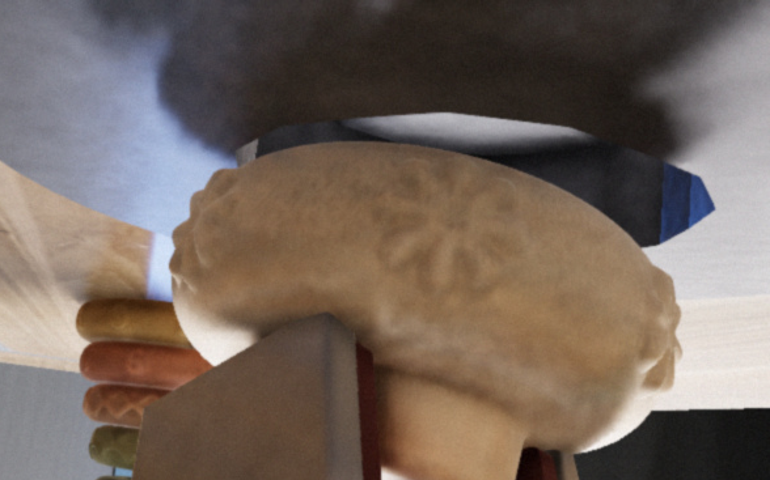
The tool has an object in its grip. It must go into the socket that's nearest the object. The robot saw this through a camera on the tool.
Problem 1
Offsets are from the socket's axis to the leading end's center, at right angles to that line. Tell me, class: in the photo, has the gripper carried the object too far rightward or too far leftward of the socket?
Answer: It has carried it too far leftward.

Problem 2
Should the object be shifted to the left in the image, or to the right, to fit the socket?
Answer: It should be shifted to the right.

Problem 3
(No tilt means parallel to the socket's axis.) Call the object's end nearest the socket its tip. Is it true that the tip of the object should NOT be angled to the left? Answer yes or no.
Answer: no

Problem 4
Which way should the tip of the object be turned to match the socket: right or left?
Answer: Left

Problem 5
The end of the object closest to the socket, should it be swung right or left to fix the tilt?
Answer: It should be swung left.

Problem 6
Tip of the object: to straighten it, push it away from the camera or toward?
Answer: Toward

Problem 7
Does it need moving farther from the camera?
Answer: Yes.

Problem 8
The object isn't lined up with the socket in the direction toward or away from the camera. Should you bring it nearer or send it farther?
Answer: Farther

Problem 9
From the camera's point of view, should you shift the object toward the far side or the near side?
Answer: The far side
